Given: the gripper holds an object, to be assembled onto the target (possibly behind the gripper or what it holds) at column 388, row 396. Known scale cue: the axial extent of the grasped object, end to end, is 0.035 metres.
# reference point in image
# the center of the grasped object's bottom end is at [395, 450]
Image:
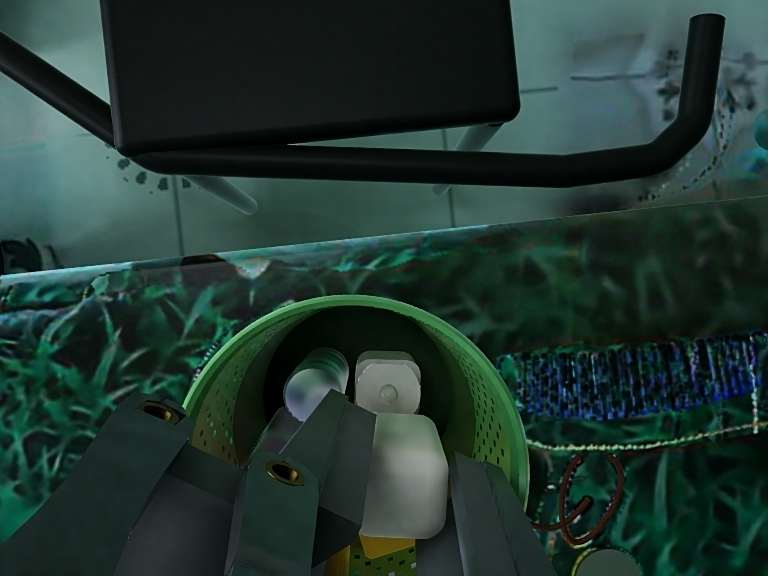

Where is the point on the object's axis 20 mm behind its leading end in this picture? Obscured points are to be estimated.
[396, 474]
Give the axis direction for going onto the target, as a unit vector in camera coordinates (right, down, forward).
[-0.02, -0.01, 1.00]
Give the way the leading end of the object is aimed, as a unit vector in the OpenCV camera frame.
[0.00, -0.04, 1.00]
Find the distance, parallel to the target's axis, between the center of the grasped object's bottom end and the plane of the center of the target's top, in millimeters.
Can't tell exactly when looking along the axis: probably 17 to 39 mm. A side view would settle it.
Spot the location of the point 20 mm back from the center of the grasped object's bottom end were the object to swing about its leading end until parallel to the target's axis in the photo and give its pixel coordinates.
[398, 471]
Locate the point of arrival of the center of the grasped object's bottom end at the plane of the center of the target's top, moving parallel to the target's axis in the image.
[391, 426]
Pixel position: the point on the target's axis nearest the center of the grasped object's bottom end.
[392, 415]
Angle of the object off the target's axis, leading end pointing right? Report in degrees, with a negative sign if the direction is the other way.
1
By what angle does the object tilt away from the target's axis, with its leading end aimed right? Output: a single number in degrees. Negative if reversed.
1
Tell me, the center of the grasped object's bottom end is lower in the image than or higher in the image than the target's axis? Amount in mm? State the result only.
9.4 mm lower
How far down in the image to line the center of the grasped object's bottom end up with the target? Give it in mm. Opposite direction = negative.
-9.4
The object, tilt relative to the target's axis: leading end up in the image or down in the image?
up
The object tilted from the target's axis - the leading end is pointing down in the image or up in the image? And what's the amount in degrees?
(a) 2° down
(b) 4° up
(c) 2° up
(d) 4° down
c
